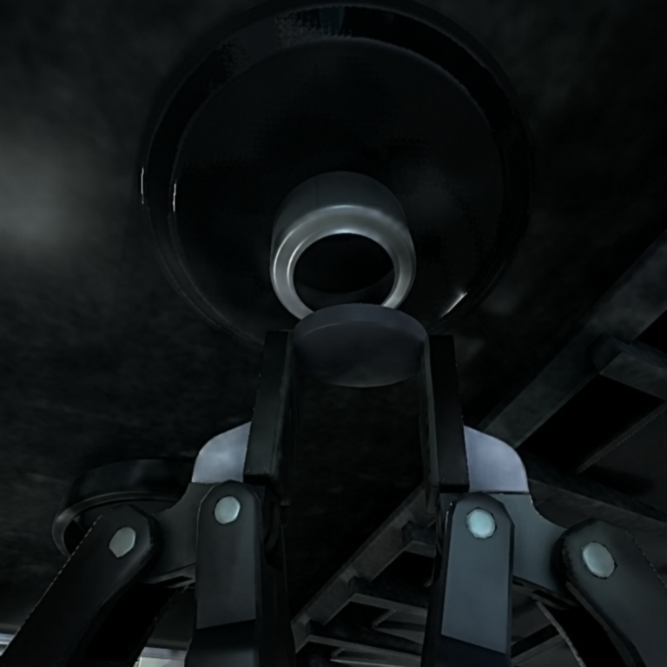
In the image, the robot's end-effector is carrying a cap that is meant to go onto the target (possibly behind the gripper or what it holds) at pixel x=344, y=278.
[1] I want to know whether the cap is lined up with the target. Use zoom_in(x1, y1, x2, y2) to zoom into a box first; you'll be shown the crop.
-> zoom_in(220, 170, 510, 460)
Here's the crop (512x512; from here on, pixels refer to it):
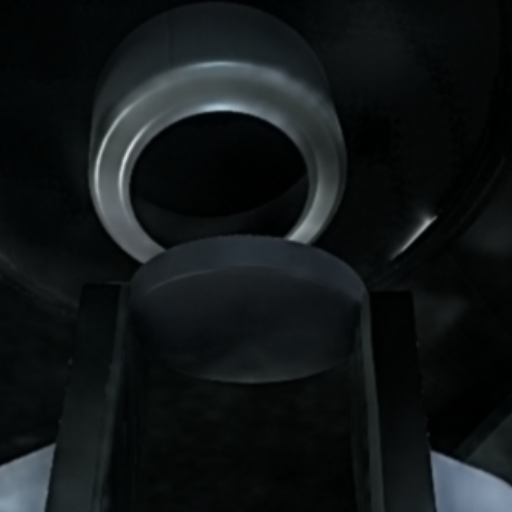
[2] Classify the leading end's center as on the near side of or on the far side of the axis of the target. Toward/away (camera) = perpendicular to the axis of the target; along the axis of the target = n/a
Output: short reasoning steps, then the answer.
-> Leading end at [246, 299], target at [219, 190]
Gap along the axis ≈ 27.0 mm
Pushed straight on, it lands at [232, 198]
Its miss has a component of 9.4 px to the far side
Scale that way ≈ 4.94 px/mm
Offset = 9.4 / 4.94 = 1.9 mm
Final answer: far side
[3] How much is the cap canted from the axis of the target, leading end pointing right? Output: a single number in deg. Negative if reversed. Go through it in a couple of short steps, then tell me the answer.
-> Leading end at [246, 299]
10 mm back along its center line: [244, 361]
If it were straight, that would be at [252, 346]
The difference has a component of 9.1 px left
At about 7.25 px/mm, that's 9.1 / 7.25 = 1.3 mm
Its back end leans asin(1.3 / 10) = 7° that way, so its leading end points right
Final answer: 7
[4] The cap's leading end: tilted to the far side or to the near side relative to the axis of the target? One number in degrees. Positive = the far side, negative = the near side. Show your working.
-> If it were straight, the cap would be seen about 40° from end-on
It's seen about 60° from end-on
Its back end leans 60 - 40 = 20° to the far side, so its leading end points to the near side
Final answer: -20
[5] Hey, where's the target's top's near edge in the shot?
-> [208, 103]
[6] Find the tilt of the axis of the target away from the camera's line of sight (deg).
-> 33
